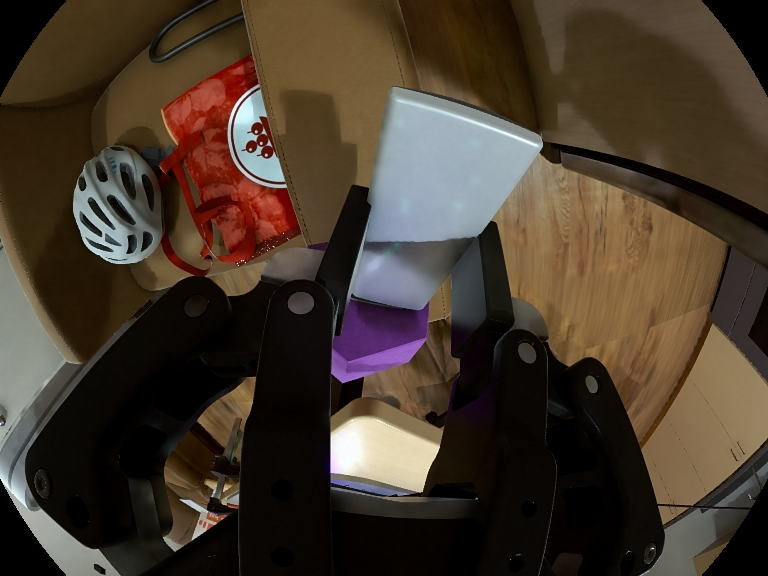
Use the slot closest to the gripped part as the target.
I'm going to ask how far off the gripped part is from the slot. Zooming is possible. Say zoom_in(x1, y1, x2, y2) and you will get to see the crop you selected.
zoom_in(200, 110, 550, 460)
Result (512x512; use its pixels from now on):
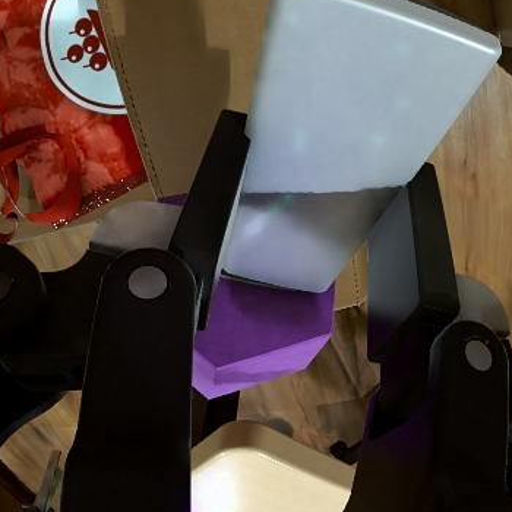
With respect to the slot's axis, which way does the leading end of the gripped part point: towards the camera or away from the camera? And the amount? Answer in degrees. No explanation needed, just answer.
9° away
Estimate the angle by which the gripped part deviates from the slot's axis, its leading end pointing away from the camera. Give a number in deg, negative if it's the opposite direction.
9
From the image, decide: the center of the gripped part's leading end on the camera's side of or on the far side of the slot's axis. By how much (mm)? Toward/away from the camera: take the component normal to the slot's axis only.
1.4 mm to the camera's side
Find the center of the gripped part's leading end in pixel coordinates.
[275, 274]
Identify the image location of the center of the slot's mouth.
[239, 260]
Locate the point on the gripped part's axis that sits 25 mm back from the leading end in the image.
[292, 235]
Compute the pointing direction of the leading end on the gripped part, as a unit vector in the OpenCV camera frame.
[-0.16, 0.41, 0.90]
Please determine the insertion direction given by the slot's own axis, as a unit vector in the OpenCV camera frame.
[-0.19, 0.55, 0.81]
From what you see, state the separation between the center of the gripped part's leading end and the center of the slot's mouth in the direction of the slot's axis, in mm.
1.1
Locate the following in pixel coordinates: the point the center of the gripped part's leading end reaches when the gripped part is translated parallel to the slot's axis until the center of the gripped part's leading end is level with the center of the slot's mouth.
[274, 276]
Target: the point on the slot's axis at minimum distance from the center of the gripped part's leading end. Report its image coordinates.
[239, 258]
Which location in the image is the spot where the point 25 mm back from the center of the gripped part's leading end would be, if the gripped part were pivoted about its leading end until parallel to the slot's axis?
[295, 223]
